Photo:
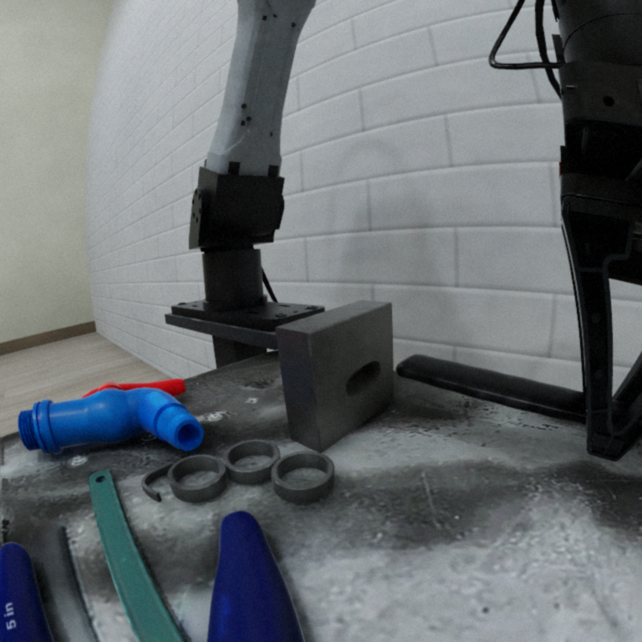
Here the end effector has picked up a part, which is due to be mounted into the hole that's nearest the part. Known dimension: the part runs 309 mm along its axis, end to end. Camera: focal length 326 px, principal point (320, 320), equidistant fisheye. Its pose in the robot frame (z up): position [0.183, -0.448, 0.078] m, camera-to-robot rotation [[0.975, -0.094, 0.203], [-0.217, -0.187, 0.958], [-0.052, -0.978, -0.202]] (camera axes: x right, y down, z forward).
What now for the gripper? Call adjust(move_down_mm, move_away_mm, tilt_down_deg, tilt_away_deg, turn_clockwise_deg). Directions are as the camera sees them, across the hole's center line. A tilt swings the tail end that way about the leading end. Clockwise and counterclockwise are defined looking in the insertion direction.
adjust(10.1, -5.0, -3, -3, 0)

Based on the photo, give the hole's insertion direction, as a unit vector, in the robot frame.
[-0.57, 0.82, 0.00]

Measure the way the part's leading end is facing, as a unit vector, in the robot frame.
[-0.58, 0.81, 0.07]
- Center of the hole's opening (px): (364, 377)
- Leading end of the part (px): (403, 362)
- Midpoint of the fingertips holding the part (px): (604, 435)
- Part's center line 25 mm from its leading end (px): (458, 376)
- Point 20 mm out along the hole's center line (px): (404, 387)
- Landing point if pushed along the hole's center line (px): (375, 357)
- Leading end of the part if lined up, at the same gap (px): (393, 385)
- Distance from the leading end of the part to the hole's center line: 11 mm
